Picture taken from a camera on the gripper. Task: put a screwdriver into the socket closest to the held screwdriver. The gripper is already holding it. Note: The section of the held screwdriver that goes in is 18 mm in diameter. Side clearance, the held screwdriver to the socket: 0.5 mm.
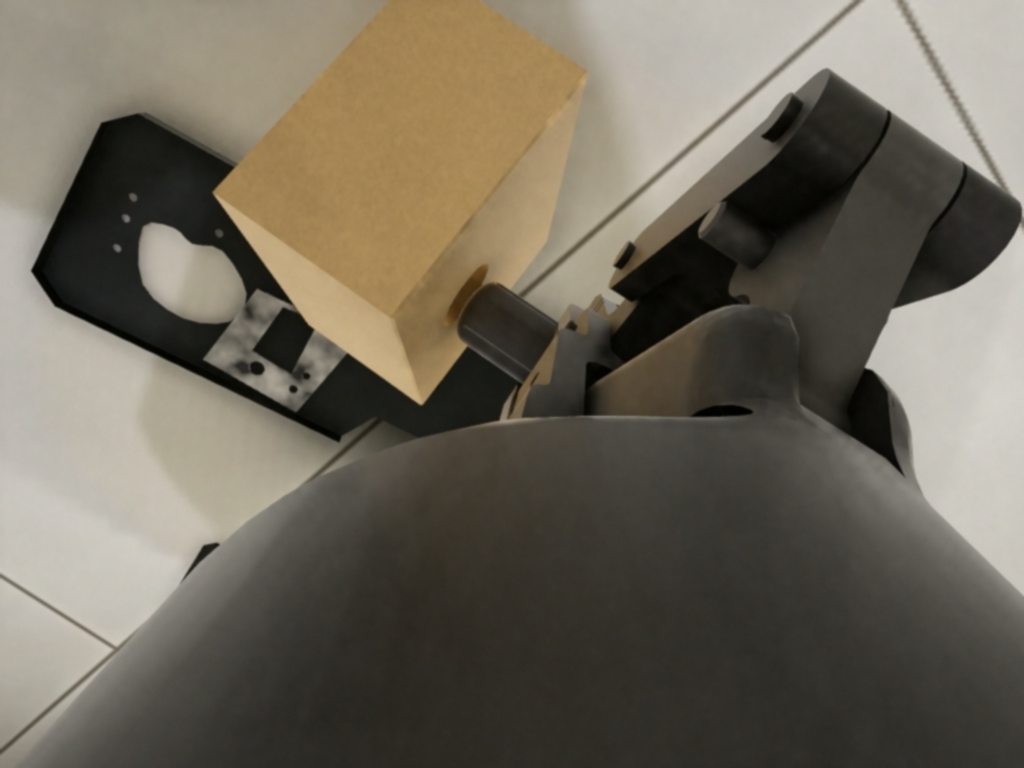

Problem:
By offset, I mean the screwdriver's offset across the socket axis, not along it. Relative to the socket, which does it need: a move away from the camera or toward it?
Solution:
toward
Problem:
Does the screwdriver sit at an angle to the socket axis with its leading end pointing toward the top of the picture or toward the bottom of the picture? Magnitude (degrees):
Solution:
0 degrees
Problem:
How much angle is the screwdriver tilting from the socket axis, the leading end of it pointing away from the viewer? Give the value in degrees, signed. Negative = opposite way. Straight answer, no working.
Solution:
1
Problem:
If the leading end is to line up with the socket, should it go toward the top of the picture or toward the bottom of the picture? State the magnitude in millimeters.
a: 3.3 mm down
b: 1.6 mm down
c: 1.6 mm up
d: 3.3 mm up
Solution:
c
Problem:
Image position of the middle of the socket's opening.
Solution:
(466, 295)
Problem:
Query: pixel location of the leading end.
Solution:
(470, 305)
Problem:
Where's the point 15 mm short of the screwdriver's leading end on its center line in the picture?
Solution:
(518, 337)
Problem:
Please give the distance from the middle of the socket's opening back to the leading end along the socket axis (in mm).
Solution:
1.3
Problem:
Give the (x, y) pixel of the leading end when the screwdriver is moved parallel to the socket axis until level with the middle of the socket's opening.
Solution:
(466, 302)
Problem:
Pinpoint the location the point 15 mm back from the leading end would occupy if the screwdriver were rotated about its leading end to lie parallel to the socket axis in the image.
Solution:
(517, 338)
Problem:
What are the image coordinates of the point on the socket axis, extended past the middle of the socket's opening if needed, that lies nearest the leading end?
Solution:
(470, 298)
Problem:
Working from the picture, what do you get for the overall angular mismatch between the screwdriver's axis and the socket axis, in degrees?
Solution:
1
